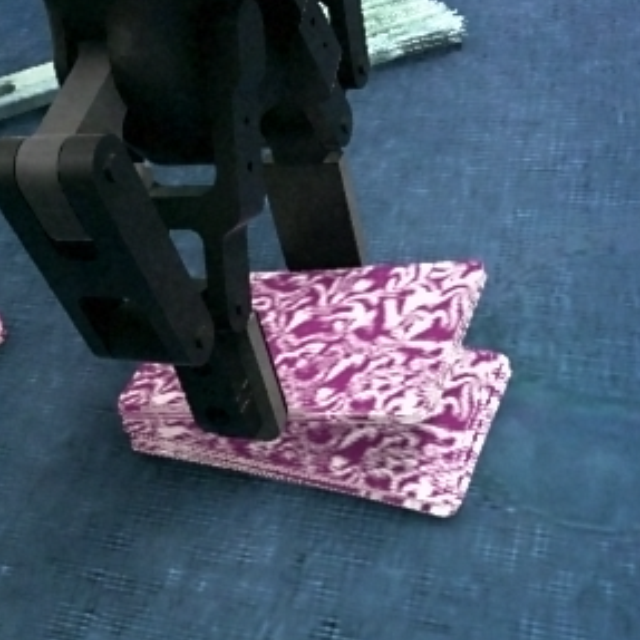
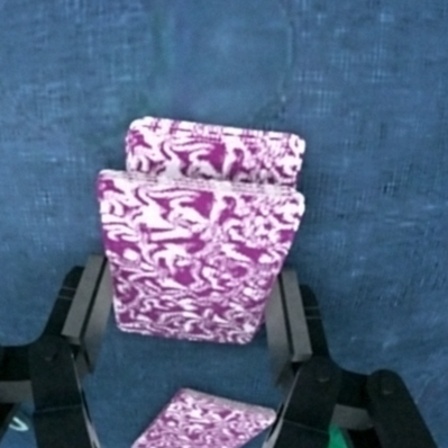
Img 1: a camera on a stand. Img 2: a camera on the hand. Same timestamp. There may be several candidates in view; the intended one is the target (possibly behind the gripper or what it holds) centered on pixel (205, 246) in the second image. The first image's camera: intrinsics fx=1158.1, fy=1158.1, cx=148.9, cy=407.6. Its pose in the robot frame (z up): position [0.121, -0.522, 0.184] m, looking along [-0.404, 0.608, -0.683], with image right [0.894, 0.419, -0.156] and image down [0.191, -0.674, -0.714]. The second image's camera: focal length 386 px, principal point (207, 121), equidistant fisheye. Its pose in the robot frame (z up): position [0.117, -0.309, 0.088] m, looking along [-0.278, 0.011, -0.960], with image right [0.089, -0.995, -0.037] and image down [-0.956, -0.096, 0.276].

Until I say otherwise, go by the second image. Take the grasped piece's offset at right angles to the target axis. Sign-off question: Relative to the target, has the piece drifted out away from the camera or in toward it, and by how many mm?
Out away from the camera, 4.1 mm

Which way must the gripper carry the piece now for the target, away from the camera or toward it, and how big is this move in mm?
Toward the camera, 4.1 mm.

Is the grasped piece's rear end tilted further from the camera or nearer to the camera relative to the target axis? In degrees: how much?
15° further

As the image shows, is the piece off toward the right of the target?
No

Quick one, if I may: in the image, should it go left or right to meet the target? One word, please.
right

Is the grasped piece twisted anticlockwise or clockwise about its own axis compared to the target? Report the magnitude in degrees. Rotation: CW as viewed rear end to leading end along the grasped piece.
0°
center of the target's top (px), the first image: (312, 392)
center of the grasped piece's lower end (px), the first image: (301, 348)
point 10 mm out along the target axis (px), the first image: (310, 364)
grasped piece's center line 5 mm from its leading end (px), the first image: (295, 334)
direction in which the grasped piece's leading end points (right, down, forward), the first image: [0.38, 0.73, 0.56]
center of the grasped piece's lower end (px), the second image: (191, 272)
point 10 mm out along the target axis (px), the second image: (204, 262)
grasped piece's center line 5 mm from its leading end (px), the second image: (189, 283)
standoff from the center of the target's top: 0.0112 m
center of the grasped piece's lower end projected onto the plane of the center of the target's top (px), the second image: (193, 254)
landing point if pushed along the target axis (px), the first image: (303, 379)

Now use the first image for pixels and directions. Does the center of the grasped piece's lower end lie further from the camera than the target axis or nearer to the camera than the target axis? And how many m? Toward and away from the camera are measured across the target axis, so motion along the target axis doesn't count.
0.0055 m further

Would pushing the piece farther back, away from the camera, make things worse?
Yes
